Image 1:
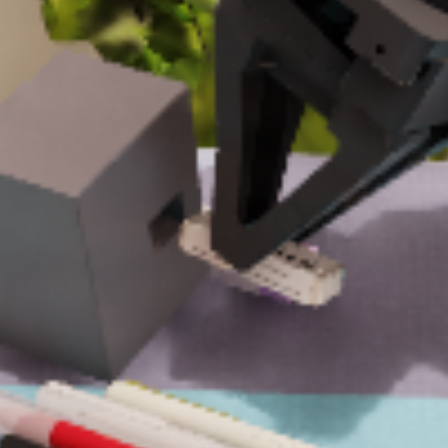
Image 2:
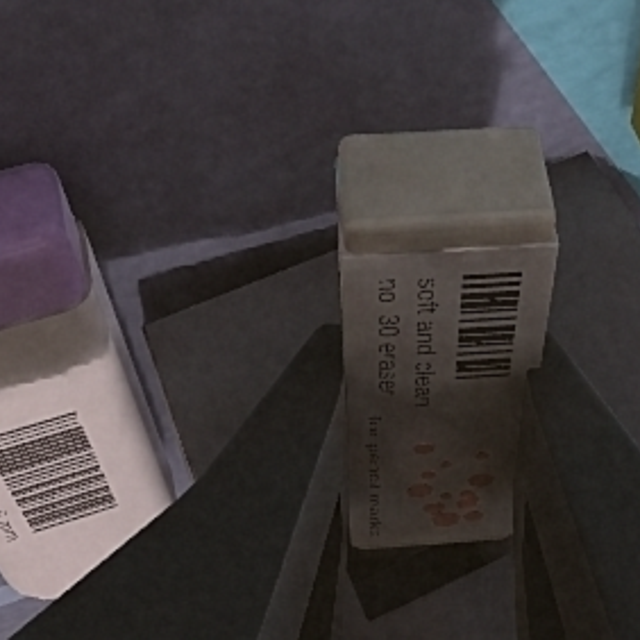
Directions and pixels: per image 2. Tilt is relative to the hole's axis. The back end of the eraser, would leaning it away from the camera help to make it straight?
No
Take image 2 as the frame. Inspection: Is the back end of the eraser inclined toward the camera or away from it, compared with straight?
The back end is inclined 5° away from the camera.
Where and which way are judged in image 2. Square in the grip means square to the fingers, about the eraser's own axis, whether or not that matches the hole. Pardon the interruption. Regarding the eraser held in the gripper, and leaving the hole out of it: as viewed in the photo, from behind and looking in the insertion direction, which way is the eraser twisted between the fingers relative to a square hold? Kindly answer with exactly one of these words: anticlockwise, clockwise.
anticlockwise
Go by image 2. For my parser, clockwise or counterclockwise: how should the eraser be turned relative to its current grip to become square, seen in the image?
clockwise
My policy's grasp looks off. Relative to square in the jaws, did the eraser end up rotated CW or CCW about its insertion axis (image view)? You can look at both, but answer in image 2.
CCW
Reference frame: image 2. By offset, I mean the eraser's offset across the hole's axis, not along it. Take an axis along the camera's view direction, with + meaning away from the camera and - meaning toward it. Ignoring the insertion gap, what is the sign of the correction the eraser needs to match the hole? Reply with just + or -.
+
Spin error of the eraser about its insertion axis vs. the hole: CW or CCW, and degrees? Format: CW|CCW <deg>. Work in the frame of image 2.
CW 20
